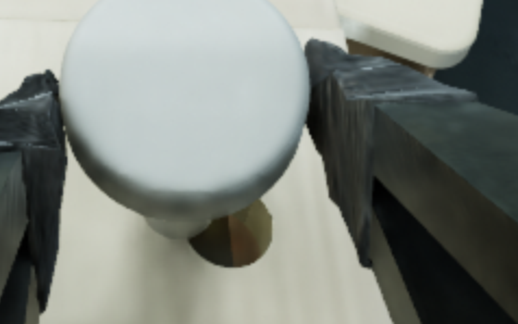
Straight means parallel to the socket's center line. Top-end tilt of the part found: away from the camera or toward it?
The top end is tilted 13° toward the camera.
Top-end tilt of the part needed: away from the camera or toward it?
The top end needs tilting 13° away from the camera.
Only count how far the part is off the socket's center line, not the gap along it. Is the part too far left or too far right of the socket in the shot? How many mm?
Left, 9.6 mm
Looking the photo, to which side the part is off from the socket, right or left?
Left
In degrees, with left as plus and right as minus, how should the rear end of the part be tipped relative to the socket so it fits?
-3°
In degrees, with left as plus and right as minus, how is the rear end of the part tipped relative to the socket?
+3°
